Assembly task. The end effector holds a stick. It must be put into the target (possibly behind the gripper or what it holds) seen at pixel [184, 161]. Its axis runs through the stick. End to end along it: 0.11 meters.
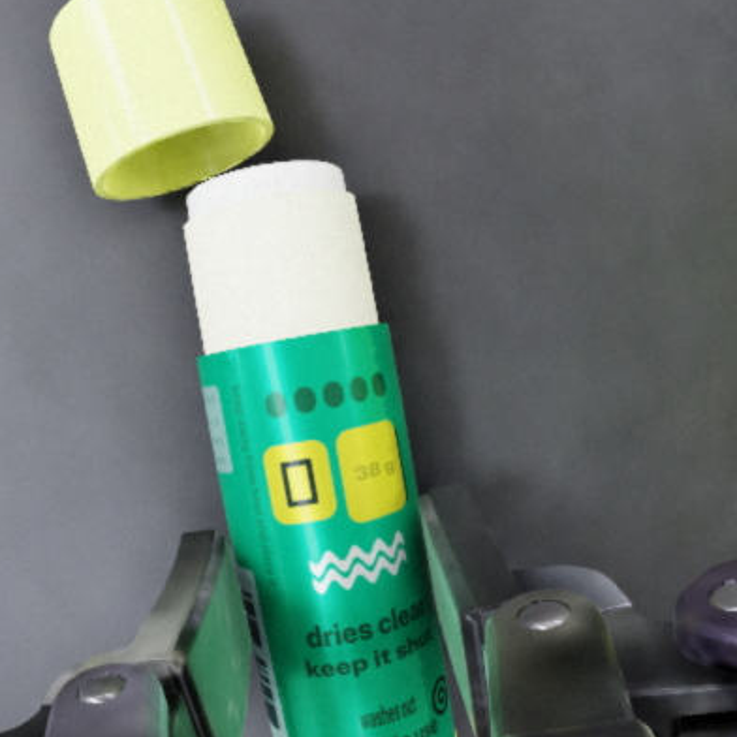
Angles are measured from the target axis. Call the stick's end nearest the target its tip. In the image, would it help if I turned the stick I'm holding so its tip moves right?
No
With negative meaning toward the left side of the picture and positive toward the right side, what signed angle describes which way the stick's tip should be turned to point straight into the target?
-10.0°
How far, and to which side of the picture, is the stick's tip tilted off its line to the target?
10.0° to the right
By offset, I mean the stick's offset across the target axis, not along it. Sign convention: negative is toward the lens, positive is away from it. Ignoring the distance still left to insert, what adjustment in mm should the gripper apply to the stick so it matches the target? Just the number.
1.8
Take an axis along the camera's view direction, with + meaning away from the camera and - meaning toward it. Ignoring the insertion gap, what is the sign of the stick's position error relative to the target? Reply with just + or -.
-
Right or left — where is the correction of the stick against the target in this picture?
Left
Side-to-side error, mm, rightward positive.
10.6 mm
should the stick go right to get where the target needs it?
no
